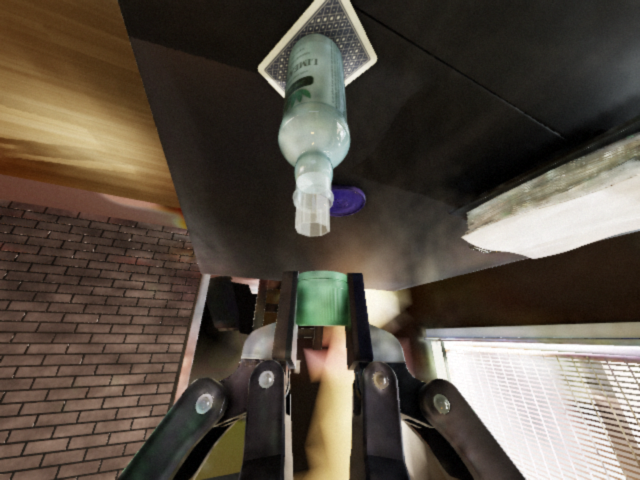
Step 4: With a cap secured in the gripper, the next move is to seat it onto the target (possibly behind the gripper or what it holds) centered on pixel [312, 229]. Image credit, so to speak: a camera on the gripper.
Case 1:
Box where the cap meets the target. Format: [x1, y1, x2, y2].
[210, 160, 420, 370]
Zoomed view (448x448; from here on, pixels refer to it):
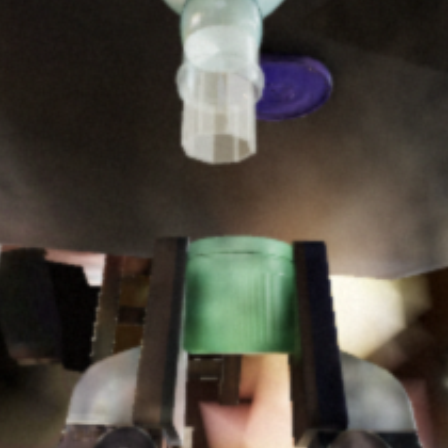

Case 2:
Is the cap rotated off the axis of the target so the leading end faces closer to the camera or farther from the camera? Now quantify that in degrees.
closer, 1 degree

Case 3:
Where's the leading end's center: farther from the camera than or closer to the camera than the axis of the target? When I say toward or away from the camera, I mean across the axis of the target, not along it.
closer

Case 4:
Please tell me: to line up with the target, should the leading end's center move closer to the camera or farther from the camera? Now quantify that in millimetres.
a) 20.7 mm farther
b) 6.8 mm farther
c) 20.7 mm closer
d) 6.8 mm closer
b

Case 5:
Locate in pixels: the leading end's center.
[239, 249]

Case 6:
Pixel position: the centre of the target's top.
[219, 148]

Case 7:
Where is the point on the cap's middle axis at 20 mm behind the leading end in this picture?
[238, 340]

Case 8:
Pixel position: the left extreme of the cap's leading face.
[186, 248]

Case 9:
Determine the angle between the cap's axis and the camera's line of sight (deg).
77 degrees

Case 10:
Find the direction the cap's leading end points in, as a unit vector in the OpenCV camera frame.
[0.01, -0.92, 0.39]

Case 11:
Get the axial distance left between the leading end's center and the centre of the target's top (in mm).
29.5 mm

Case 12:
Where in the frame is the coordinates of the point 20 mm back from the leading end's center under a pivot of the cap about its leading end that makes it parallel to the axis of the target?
[239, 340]

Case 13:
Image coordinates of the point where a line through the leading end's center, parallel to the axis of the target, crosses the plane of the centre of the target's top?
[239, 136]
